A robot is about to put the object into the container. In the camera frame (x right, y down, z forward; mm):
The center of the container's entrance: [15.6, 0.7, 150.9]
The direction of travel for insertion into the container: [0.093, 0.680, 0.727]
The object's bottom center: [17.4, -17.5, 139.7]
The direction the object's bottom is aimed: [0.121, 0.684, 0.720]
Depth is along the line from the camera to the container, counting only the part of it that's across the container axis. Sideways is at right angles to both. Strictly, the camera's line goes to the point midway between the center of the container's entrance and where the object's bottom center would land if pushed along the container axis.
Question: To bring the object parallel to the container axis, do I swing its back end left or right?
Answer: Right

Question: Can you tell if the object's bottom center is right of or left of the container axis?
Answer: Right

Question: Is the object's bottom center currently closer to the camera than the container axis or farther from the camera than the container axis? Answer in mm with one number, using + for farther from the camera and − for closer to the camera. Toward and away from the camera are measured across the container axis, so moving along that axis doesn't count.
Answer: 5.9
